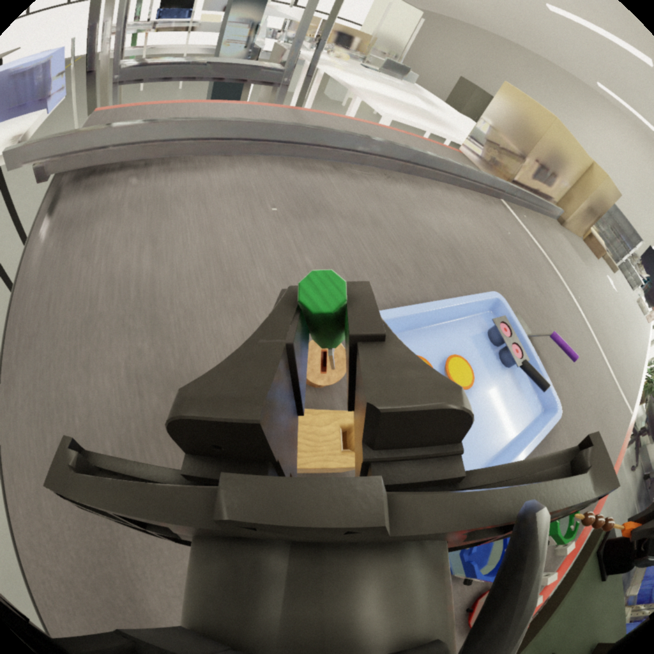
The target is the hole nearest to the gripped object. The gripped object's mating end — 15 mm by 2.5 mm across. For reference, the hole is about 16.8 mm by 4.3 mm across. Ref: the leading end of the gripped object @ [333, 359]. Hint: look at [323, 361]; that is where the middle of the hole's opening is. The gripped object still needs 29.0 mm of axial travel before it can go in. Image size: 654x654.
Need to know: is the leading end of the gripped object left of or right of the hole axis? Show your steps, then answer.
Leading end at [333, 359], hole at [323, 361]
Gap along the axis ≈ 29.0 mm
Pushed straight in, it lands at [333, 356]
Its miss has a component of 9.6 px right
Scale that way ≈ 1.23 px/mm
Offset = 9.6 / 1.23 = 7.8 mm
Answer: Right
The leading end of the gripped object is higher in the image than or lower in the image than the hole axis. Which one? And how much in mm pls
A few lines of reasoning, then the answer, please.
Leading end at [333, 359], hole at [323, 361]
Gap along the axis ≈ 29.0 mm
Pushed straight in, it lands at [333, 356]
Its miss has a component of 5.4 px up in the image
Scale that way ≈ 1.22 px/mm
Offset = 5.4 / 1.22 = 4.4 mm
Answer: Higher, 4.4 mm
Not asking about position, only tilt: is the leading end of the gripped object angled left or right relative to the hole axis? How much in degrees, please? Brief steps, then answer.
Leading end at [333, 359]
50 mm back along its center line: [330, 343]
If it were straight, that would be at [332, 367]
The difference has a component of 1.7 px left
At about 1.8 px/mm, that's 1.7 / 1.8 = 0.9 mm
Its back end leans asin(0.9 / 50) = 1° that way, so its leading end points right
Answer: Right, 1°
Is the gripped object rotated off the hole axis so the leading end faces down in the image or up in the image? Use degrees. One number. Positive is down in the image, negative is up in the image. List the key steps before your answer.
Leading end at [333, 359]
50 mm back along its center line: [330, 343]
If it were straight, that would be at [332, 367]
The difference has a component of 23.6 px up in the image
At about 1.8 px/mm, that's 23.6 / 1.8 = 13.1 mm
Its back end leans asin(13.1 / 50) = 15° that way, so its leading end points down in the image
Answer: 15
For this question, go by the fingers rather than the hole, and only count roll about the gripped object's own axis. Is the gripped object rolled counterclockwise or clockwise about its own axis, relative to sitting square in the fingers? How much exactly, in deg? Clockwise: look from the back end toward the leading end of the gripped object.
0°
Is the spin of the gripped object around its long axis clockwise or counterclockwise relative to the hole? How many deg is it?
Counterclockwise, 3°
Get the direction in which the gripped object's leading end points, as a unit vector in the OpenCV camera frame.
[0.05, 0.28, 0.96]
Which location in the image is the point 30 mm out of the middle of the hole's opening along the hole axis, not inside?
[322, 365]
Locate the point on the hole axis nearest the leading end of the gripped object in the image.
[322, 365]
